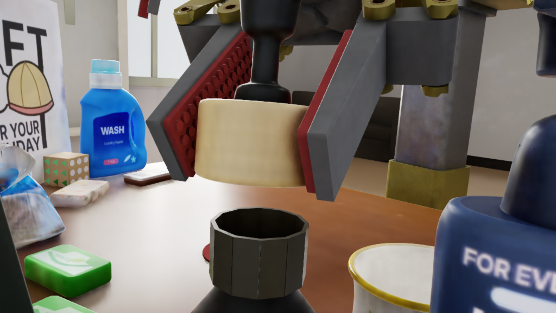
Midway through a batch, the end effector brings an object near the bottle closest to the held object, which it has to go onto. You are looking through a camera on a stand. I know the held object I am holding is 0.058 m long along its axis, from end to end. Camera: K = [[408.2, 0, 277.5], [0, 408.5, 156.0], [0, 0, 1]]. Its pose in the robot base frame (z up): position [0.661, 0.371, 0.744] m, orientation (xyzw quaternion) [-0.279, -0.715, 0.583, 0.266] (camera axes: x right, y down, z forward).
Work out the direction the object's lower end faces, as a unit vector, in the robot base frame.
[0.09, 0.05, -0.99]

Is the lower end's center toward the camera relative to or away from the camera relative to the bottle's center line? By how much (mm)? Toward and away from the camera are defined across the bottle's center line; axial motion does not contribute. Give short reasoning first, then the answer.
Lower end at [256, 177], bottle at [260, 221]
Gap along the axis ≈ 15.8 mm
Pushed straight on, it lands at [254, 227]
Its miss has a component of 6.1 px toward the camera
Scale that way ≈ 1.09 px/mm
Offset = 6.1 / 1.09 = 5.6 mm
So: 5.6 mm toward

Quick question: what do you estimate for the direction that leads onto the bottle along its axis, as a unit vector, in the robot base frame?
[0.00, 0.00, -1.00]

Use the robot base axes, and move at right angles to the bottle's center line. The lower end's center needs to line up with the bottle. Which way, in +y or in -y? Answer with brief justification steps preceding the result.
Move right ≈ 1.7 mm, along [-0.73, 0.69, 0.00]
Move away from the camera ≈ 5.6 mm, along [-0.69, -0.73, 0.00]
y: 1.7 × 0.69 + 5.6 × -0.73 = -2.9 mm
So: -y

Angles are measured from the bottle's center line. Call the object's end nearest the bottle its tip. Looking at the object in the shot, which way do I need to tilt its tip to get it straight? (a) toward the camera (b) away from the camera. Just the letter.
b

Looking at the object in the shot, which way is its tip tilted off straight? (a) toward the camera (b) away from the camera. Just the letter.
a

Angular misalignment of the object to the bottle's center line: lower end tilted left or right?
Left
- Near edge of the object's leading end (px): [256, 187]
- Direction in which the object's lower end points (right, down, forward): [-0.08, 0.99, 0.08]
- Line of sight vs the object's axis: 82°
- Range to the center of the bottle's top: 13.4 cm
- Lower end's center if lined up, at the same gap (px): [262, 174]
